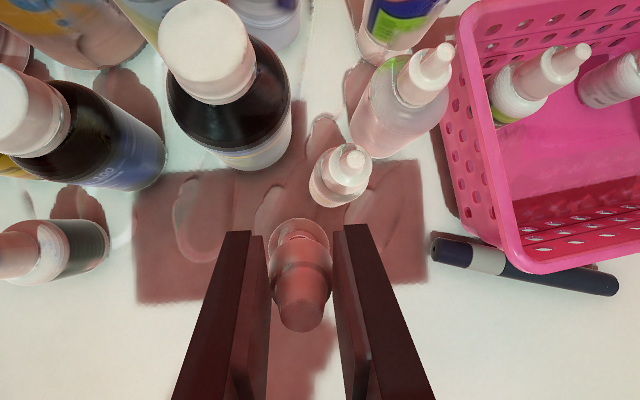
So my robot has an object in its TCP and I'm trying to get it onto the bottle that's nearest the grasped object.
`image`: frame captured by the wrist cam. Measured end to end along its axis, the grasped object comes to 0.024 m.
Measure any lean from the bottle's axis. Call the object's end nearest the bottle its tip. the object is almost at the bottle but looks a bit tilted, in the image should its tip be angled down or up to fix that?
its tip should be angled down.
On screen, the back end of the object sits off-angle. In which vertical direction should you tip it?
Up
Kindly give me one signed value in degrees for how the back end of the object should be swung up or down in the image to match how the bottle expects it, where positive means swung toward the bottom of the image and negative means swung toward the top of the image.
-21.4°
